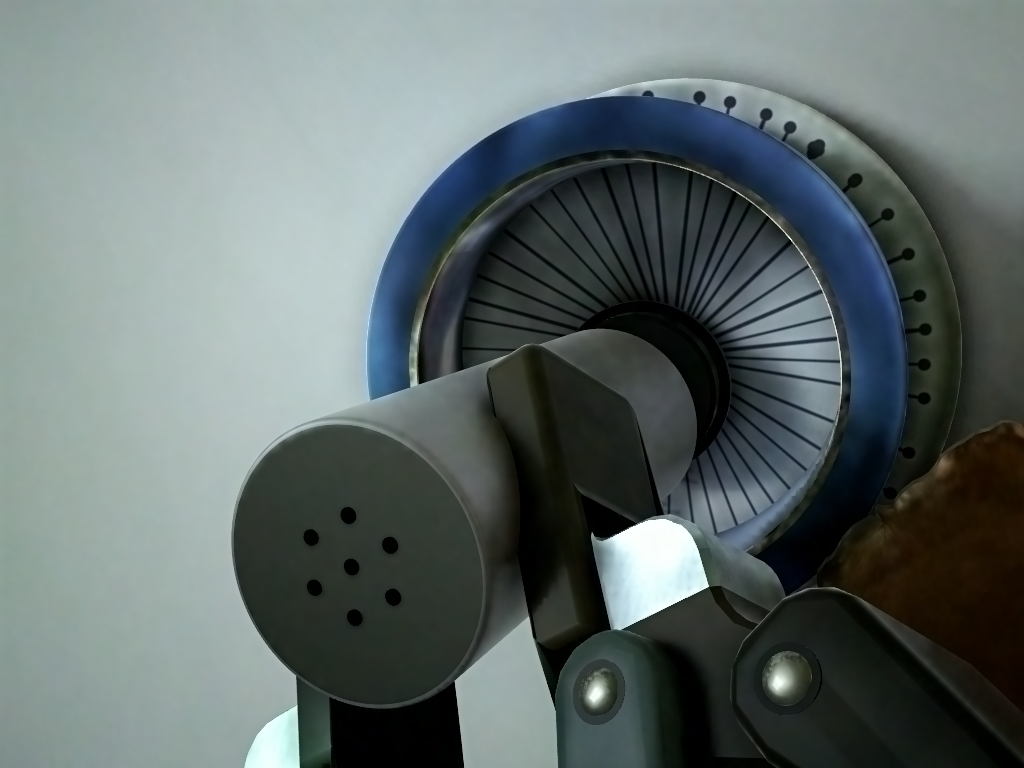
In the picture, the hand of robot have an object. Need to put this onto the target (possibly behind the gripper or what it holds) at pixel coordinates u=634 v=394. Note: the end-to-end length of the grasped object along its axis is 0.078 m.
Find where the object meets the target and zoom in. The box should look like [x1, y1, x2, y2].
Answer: [230, 80, 810, 660]
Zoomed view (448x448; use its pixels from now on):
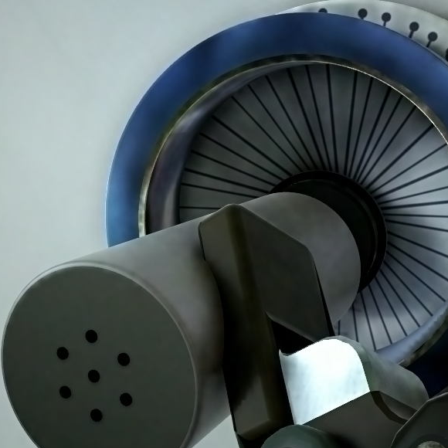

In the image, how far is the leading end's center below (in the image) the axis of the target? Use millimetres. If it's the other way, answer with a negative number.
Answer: 0.5

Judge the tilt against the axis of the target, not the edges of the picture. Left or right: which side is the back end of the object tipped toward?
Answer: Left

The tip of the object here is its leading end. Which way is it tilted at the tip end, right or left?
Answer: right
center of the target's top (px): (312, 242)
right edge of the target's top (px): (375, 246)
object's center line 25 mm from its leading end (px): (244, 290)
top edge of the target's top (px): (313, 180)
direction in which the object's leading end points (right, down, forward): [0.41, -0.16, 0.90]
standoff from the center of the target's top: 25.3 mm
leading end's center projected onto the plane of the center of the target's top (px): (312, 244)
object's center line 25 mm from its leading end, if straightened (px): (258, 291)
